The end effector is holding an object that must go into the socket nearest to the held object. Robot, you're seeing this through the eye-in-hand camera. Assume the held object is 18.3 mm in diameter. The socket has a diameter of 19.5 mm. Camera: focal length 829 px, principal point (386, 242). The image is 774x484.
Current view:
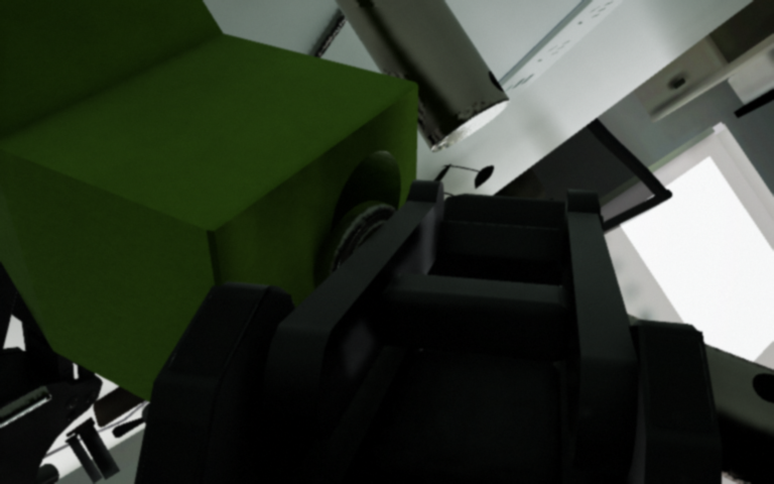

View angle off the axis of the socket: 62°
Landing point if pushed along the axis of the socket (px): (348, 255)
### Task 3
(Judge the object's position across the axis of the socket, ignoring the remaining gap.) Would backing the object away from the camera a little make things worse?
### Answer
No
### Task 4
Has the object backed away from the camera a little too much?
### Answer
No
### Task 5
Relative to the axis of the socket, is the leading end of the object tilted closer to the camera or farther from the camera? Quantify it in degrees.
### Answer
Farther, 4°
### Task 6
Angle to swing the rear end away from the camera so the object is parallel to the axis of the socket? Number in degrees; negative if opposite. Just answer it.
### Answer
4
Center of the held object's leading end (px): (354, 257)
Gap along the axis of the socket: 1.0 mm
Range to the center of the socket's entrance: 12.5 cm
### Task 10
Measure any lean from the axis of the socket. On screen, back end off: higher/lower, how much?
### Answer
Lower, 2°
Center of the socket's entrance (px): (367, 213)
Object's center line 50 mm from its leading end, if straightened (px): (693, 384)
